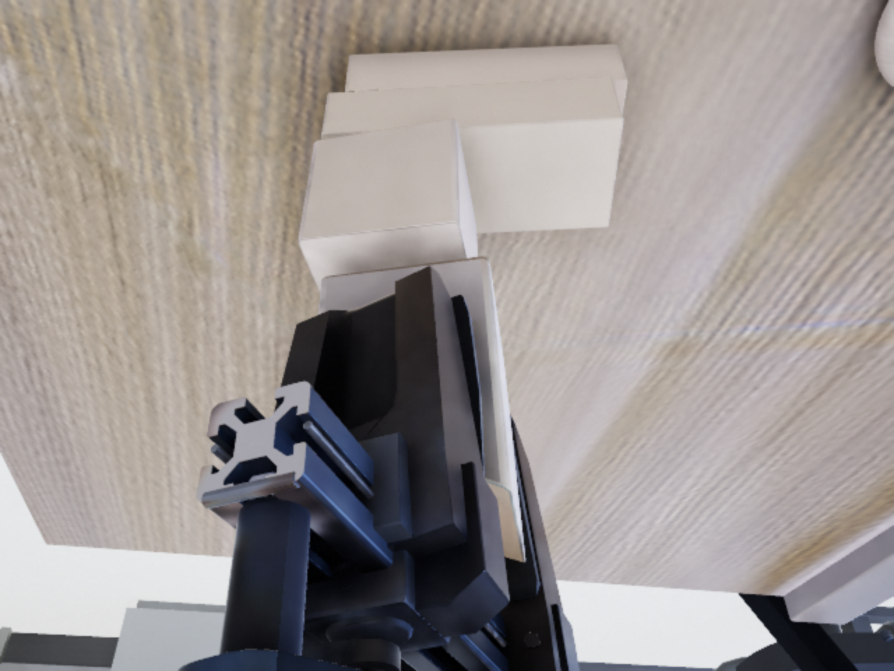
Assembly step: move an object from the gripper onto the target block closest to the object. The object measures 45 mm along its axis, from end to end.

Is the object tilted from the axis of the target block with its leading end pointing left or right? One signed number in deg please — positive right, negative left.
-1
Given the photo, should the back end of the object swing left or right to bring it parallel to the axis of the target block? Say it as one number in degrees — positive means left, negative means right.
1
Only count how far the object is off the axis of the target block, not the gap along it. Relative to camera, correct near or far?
Near
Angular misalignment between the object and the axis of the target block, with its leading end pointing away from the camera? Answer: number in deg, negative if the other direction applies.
1
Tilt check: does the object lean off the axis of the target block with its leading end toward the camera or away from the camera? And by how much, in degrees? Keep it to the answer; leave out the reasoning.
away, 1°
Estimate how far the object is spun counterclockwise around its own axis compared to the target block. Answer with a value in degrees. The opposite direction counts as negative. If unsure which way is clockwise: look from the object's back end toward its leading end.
-1
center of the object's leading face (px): (416, 320)
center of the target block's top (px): (395, 288)
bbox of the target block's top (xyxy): [295, 218, 481, 346]
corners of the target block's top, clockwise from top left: (295, 239), (459, 218), (481, 331), (342, 346)
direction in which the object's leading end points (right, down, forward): [-0.03, -0.76, 0.64]
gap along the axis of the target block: 4.8 mm
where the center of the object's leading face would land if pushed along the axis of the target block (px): (417, 301)
